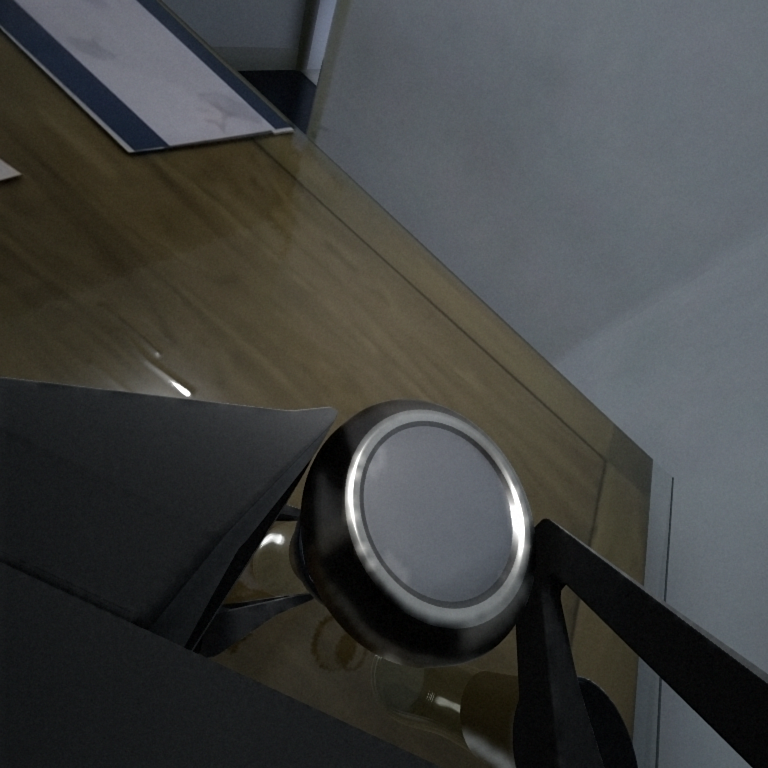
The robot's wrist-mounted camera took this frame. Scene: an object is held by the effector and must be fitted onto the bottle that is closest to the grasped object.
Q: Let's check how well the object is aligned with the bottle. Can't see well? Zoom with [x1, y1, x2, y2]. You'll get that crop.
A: [170, 298, 640, 768]
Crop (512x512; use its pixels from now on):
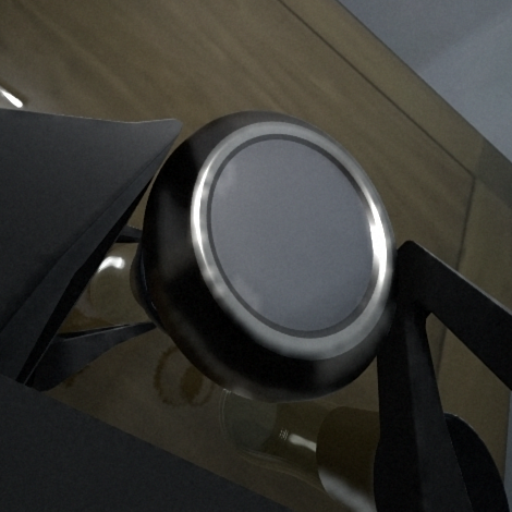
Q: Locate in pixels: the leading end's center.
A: (272, 234)
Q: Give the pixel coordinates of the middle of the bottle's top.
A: (211, 260)
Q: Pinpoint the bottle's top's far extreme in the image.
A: (270, 242)
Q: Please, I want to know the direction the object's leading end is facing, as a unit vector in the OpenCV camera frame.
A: [-0.37, 0.52, 0.77]
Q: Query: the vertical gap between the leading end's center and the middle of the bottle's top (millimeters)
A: 73.3 mm
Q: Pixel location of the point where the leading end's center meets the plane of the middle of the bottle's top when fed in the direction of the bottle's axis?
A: (182, 263)
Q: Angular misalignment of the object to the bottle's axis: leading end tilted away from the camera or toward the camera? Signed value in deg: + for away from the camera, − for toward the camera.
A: 1
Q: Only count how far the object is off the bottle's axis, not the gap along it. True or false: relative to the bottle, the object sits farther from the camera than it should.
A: False
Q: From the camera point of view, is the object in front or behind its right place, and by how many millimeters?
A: In front, 12.2 mm
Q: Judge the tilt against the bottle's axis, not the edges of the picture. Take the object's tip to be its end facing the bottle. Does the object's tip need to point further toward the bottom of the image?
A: No
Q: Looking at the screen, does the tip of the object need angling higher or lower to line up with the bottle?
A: Higher
